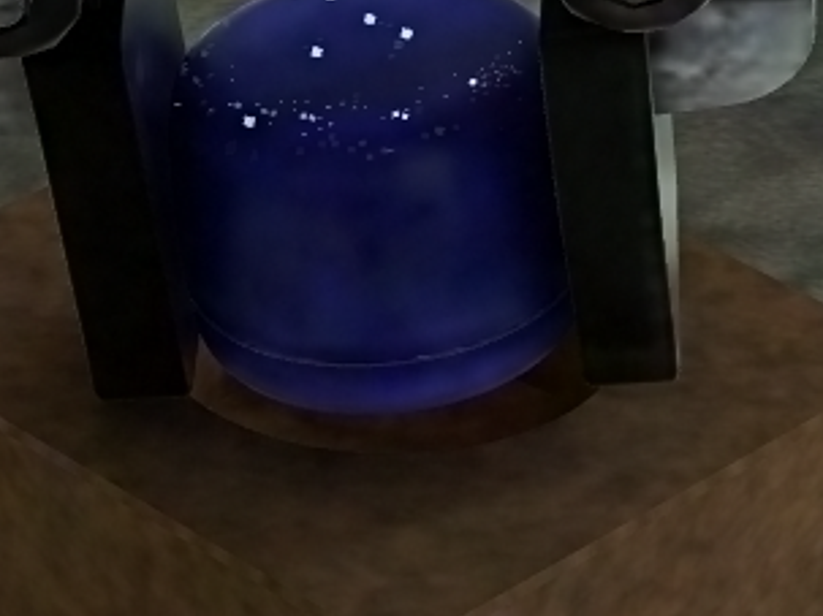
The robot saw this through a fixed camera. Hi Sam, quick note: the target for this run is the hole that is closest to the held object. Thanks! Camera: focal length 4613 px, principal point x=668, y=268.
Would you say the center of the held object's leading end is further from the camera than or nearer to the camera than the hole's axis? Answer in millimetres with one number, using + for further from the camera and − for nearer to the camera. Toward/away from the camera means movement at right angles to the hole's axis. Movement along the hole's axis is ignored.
-6.8
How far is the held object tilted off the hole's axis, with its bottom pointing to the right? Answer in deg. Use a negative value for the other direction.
5.5
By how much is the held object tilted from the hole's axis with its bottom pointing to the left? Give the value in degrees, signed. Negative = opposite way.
-5.5
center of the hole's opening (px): x=390, y=324
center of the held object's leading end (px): x=393, y=316
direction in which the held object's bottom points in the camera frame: [0.06, 0.85, 0.52]
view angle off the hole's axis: 58.7°
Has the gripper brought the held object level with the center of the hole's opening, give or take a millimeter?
no
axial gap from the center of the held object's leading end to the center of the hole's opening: 4.8 mm
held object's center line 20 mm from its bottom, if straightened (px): x=395, y=81
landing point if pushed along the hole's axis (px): x=393, y=370
